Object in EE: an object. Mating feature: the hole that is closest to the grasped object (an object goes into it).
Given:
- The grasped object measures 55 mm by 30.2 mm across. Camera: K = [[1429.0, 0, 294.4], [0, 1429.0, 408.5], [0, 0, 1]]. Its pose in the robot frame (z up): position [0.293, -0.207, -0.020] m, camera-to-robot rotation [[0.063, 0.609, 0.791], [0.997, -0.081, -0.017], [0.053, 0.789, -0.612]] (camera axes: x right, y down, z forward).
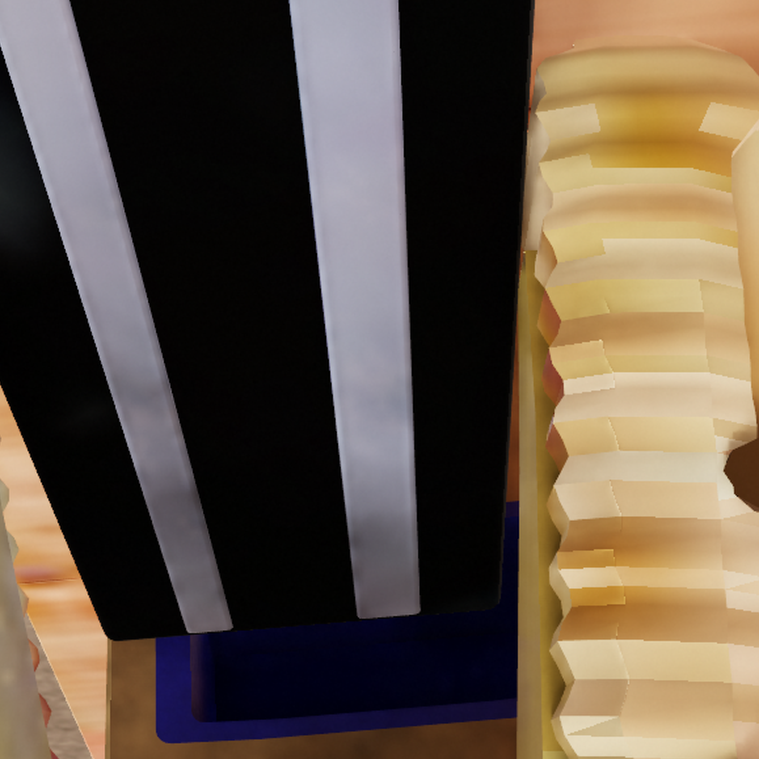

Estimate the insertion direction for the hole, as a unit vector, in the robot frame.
[1.00, 0.00, 0.00]
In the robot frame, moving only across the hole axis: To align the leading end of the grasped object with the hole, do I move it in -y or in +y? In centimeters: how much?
+y, 1.04 cm
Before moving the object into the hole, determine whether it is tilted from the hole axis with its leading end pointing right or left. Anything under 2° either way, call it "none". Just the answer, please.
none
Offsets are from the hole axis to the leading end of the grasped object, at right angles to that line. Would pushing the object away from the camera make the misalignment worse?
Yes
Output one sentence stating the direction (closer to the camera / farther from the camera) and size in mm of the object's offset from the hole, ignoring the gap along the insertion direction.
The object is 4.7 mm farther from the camera.
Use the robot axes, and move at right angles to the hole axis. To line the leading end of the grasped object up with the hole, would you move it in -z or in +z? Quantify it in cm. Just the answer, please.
+z, 0.48 cm
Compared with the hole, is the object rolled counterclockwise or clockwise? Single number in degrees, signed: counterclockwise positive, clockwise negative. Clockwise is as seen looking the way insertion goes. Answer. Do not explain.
-1
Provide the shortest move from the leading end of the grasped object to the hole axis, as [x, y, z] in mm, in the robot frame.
[0.0, 10.4, 4.8]
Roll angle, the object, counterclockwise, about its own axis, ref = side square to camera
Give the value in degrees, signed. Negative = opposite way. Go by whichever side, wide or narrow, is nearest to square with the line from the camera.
-5
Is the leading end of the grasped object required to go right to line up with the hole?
Yes
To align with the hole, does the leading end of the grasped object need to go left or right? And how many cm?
Right, 1.04 cm
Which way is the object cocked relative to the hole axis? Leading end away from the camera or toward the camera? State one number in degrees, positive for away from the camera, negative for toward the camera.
1
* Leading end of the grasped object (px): (297, 538)
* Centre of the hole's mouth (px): (374, 615)
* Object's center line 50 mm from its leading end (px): (260, 315)
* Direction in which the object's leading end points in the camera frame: [0.09, 0.59, 0.80]
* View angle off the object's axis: 32°
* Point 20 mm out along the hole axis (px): (371, 545)
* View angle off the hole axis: 29°
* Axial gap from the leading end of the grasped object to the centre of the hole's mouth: 1.57 cm
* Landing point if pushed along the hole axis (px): (303, 593)
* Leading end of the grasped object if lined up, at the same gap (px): (371, 561)
